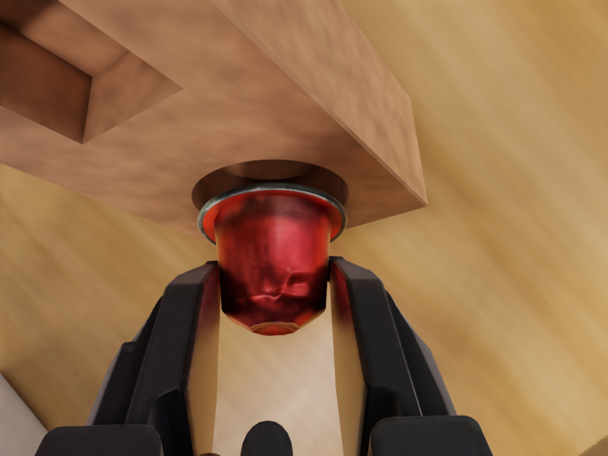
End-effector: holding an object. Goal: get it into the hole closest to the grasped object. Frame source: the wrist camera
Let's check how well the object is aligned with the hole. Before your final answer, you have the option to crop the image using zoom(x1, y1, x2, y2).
zoom(100, 90, 380, 370)
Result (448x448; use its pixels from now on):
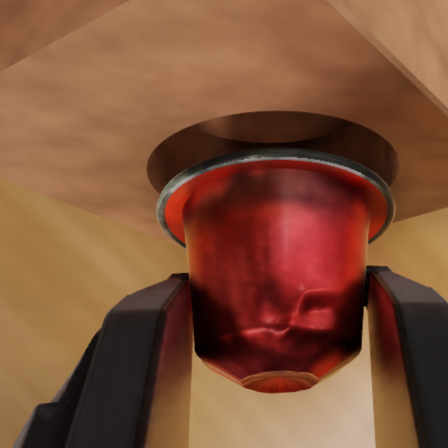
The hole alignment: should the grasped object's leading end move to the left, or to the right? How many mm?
0 mm
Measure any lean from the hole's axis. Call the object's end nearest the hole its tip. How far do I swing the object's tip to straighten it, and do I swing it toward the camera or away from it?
5.6°, toward the camera
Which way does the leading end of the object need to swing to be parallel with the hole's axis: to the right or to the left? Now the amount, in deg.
left, 0.5°
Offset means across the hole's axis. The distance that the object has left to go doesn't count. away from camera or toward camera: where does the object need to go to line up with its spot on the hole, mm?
toward camera, 3 mm
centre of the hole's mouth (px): (274, 175)
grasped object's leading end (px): (277, 210)
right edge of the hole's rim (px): (398, 172)
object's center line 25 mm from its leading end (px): (279, 364)
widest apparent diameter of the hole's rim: 253 px
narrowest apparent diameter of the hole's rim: 112 px
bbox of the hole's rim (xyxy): [146, 110, 399, 223]
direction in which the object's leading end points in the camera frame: [-0.05, -0.88, 0.47]
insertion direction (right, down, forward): [-0.05, -0.92, 0.38]
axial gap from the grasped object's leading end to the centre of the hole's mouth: 5 mm
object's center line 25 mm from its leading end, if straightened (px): (281, 369)
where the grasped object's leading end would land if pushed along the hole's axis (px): (276, 184)
